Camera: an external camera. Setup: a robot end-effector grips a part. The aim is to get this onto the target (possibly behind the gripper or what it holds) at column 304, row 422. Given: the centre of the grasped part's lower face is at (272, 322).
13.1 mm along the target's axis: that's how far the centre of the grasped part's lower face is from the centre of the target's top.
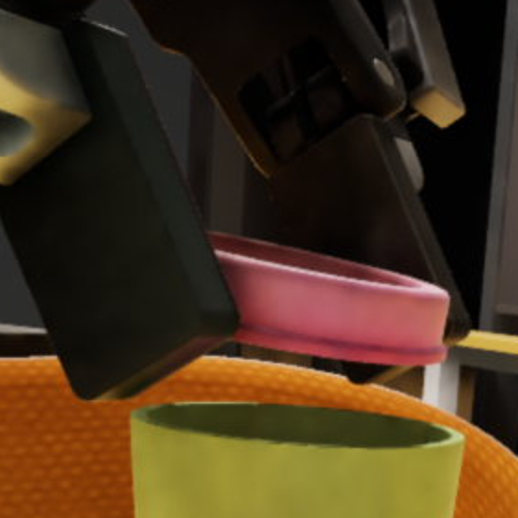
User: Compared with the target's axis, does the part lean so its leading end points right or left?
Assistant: left
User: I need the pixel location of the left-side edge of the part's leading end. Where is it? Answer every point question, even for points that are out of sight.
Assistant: (83, 285)
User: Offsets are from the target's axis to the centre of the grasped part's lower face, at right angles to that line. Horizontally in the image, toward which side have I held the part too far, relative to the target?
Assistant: The left.
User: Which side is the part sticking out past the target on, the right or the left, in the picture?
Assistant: left
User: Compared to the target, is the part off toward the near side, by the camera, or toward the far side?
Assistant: Toward the far side, 4.5 mm.
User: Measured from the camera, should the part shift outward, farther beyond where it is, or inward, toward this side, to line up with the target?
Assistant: Inward
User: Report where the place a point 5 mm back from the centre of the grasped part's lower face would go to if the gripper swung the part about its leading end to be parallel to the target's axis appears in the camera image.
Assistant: (274, 286)
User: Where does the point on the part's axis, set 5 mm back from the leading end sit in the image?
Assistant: (278, 287)
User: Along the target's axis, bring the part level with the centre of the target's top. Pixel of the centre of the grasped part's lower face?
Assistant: (267, 415)
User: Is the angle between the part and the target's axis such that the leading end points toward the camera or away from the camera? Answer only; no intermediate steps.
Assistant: away
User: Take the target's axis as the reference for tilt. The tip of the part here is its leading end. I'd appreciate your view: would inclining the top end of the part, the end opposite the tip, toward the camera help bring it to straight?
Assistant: No
